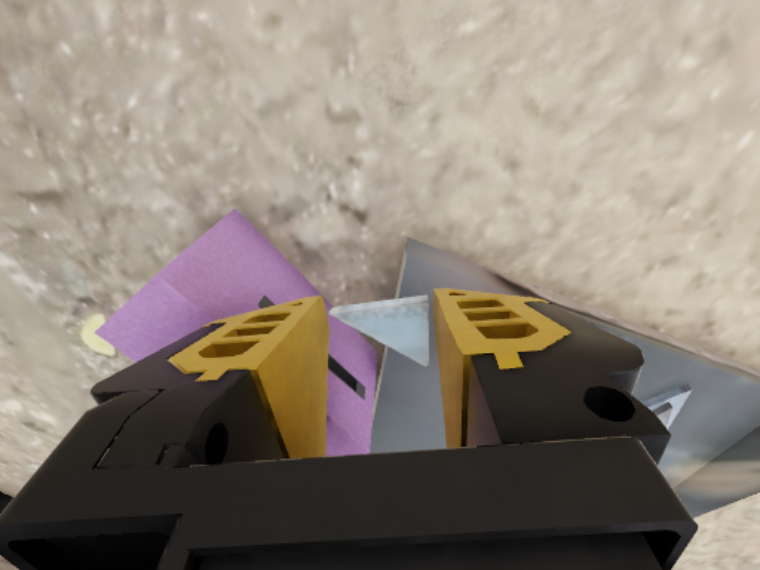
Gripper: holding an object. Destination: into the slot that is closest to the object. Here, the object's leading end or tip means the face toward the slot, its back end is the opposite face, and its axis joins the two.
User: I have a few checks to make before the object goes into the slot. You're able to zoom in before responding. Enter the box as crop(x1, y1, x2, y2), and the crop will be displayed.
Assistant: crop(260, 230, 570, 540)
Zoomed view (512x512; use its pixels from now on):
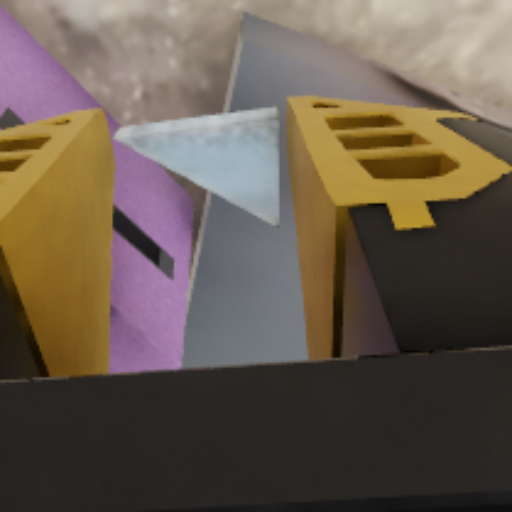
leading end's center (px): [201, 180]
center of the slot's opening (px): [94, 198]
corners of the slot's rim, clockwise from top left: [23, 123], [161, 249], [158, 267], [15, 139]
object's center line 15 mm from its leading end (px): [246, 139]
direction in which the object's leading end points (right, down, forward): [-0.61, 0.63, 0.48]
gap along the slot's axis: 25 mm
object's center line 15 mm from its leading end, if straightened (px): [258, 146]
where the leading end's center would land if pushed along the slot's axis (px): [115, 232]

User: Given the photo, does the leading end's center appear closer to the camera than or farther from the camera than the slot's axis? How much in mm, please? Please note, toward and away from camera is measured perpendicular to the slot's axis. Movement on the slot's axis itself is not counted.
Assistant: 1 mm farther

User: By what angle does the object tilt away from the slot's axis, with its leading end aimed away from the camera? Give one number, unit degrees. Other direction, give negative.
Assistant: 10

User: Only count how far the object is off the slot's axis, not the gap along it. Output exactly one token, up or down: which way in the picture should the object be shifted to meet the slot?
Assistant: up

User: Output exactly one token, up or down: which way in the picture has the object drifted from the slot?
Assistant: down

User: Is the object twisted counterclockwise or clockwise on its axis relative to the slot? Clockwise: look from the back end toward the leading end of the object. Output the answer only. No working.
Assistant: counterclockwise

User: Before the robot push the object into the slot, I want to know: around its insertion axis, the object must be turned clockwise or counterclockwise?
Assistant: Clockwise

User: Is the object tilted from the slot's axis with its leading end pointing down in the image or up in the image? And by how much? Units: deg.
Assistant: 9° down
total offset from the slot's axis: 9 mm
